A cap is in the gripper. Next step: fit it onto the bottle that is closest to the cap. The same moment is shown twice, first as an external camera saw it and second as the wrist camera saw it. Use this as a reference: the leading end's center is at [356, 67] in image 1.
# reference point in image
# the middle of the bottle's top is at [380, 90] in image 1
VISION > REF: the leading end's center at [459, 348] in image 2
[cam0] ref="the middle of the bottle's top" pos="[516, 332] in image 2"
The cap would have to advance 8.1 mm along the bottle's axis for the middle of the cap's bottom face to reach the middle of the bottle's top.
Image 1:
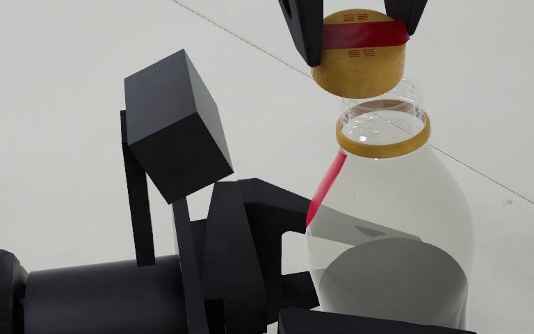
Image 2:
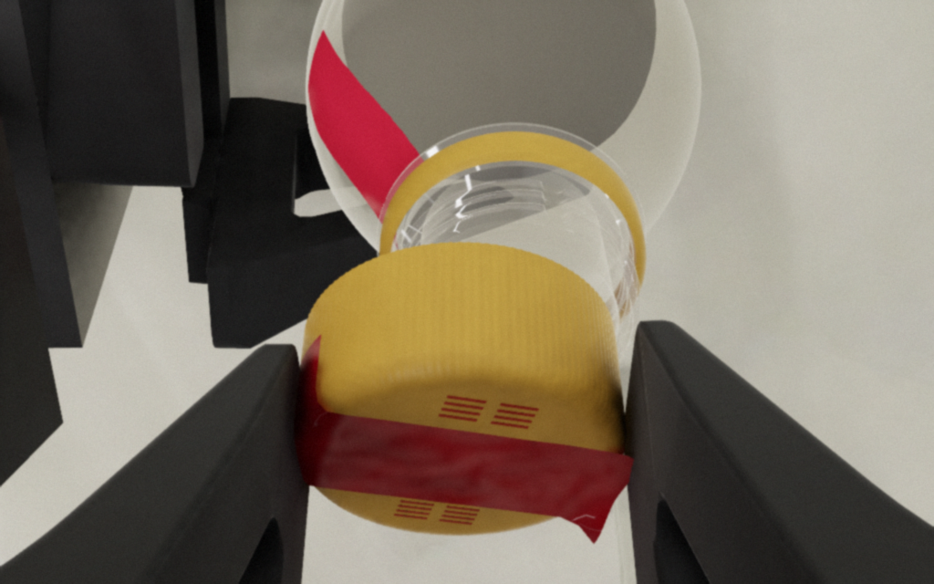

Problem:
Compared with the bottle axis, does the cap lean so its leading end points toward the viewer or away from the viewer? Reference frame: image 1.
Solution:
away

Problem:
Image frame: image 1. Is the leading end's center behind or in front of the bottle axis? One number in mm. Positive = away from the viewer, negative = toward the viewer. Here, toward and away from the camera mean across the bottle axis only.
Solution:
+2

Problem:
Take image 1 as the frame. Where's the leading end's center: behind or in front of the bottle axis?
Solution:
behind

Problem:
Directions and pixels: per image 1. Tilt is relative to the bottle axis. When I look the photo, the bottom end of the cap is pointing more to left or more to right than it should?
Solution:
left
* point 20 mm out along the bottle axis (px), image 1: [376, 33]
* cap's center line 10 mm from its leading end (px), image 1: [358, 42]
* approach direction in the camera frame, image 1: [0.14, 0.81, 0.56]
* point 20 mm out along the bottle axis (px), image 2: [522, 470]
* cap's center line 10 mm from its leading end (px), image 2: [460, 437]
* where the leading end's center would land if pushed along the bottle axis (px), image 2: [461, 299]
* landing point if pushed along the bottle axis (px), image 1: [358, 89]
